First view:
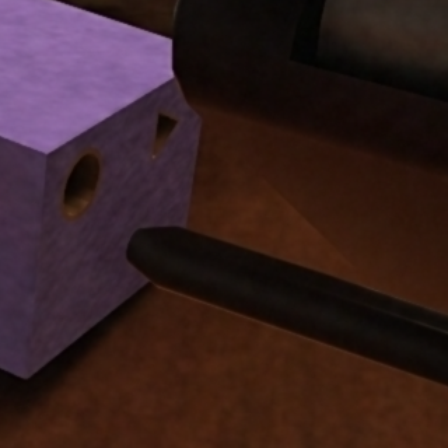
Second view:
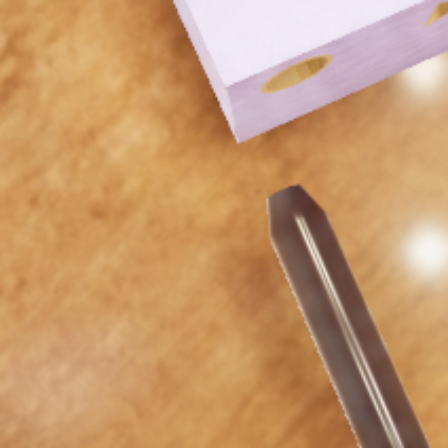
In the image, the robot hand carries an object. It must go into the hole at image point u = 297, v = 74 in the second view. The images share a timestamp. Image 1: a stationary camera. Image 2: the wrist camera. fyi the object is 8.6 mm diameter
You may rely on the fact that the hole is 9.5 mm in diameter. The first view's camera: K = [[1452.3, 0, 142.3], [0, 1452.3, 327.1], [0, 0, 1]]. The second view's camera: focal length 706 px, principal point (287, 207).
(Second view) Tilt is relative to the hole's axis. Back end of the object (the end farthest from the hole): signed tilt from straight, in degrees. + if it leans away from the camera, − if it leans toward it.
-4.2°
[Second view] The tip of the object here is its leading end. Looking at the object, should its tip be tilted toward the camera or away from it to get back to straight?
toward
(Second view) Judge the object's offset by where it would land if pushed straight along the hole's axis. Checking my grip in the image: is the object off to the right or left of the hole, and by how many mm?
Left, 9 mm
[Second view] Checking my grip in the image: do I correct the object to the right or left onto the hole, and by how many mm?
Right, 9 mm
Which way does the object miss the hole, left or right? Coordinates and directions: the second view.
left
